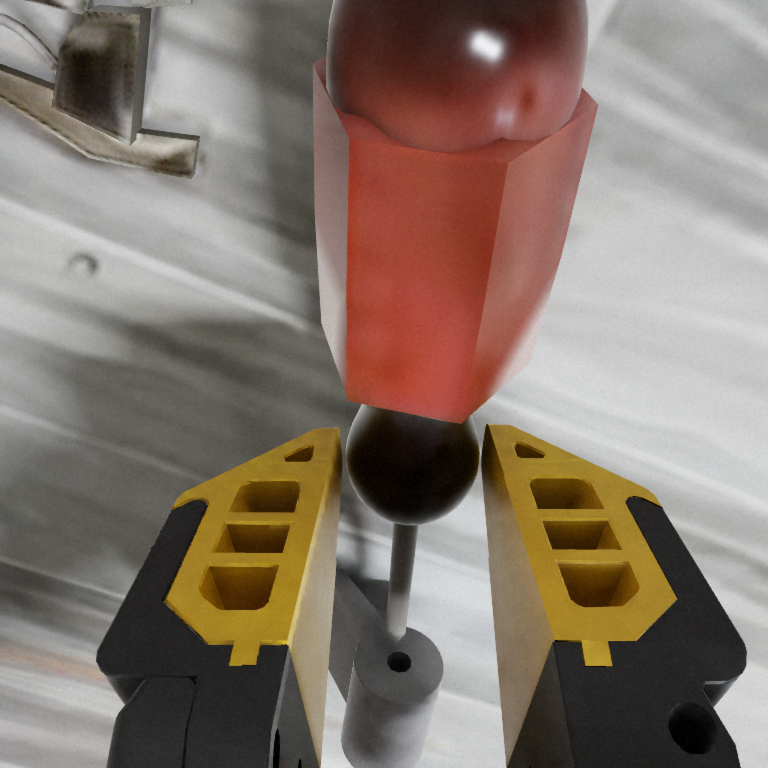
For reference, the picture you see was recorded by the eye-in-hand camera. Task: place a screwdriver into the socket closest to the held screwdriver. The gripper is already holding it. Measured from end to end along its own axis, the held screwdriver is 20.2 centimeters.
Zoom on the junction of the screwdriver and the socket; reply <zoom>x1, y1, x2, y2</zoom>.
<zoom>340, 590, 450, 700</zoom>
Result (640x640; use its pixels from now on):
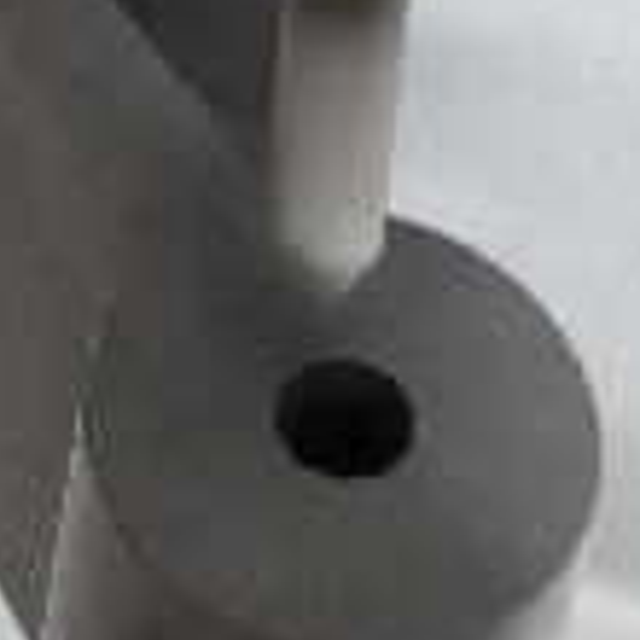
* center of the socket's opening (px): [345, 418]
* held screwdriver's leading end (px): [319, 277]
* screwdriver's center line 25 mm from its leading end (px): [343, 72]
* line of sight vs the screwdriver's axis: 23.0°
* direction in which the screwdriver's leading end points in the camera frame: [-0.04, 0.66, 0.75]
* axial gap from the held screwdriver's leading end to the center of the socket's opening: 2.9 mm
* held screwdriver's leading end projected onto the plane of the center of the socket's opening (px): [312, 311]
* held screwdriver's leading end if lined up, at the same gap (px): [352, 385]

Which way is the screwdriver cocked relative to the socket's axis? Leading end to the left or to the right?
right

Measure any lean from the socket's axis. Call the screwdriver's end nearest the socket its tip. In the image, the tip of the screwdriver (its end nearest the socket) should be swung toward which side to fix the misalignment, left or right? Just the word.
left

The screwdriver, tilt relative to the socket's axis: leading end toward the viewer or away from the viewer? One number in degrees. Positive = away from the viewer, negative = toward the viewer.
+15.6

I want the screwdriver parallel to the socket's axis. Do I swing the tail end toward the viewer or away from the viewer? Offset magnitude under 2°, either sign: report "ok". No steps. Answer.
away

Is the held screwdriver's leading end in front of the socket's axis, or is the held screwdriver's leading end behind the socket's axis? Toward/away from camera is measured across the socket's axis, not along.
behind

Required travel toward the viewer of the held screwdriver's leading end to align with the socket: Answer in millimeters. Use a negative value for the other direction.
+6.2
